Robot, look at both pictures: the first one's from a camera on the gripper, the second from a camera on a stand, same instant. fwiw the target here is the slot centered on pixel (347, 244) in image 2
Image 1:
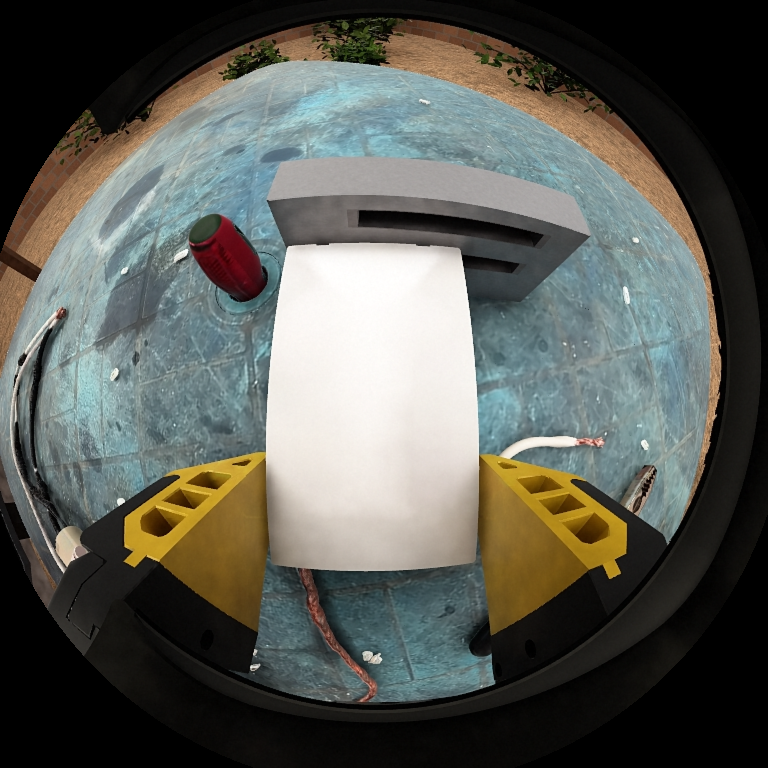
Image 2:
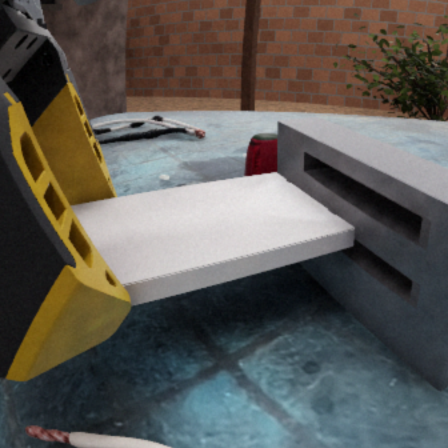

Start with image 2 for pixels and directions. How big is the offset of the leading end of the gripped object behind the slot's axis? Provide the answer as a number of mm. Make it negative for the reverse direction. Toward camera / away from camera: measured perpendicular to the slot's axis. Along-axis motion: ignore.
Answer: 23.2
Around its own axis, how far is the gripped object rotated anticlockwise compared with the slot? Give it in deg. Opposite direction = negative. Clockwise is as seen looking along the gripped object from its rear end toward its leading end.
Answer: 1
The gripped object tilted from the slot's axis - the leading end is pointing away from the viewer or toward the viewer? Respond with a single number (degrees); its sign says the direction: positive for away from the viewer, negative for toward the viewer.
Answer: 1
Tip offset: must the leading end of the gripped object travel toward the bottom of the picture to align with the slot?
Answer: Yes
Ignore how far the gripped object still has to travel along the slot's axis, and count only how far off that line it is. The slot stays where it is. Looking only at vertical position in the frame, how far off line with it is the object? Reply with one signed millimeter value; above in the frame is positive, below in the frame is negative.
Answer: +20.6 mm
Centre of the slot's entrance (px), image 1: (442, 259)
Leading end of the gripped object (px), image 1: (373, 247)
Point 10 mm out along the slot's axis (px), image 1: (444, 277)
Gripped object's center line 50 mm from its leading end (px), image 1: (372, 362)
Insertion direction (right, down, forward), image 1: [0.01, -0.98, 0.17]
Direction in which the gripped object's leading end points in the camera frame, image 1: [-0.01, -0.98, 0.20]
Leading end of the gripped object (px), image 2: (309, 203)
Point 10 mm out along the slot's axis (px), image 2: (325, 251)
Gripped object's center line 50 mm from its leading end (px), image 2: (200, 224)
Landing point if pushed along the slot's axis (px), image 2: (309, 203)
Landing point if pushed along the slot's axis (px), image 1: (373, 247)
